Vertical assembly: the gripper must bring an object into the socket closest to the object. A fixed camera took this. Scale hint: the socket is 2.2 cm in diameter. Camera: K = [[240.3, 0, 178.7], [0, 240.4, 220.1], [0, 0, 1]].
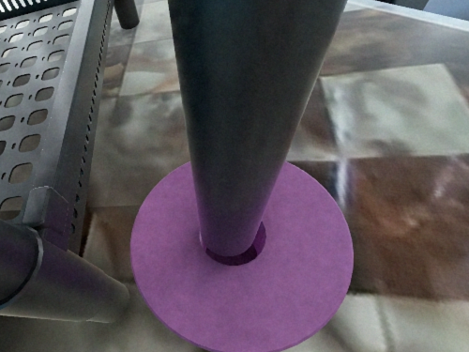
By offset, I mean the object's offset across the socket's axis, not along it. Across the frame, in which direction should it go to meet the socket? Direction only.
right
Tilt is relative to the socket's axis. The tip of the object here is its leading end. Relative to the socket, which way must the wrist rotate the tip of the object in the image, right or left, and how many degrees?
Right, 2 degrees
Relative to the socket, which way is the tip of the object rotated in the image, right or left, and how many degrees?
Left, 2 degrees
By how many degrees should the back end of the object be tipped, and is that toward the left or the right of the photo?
2°, toward the left.
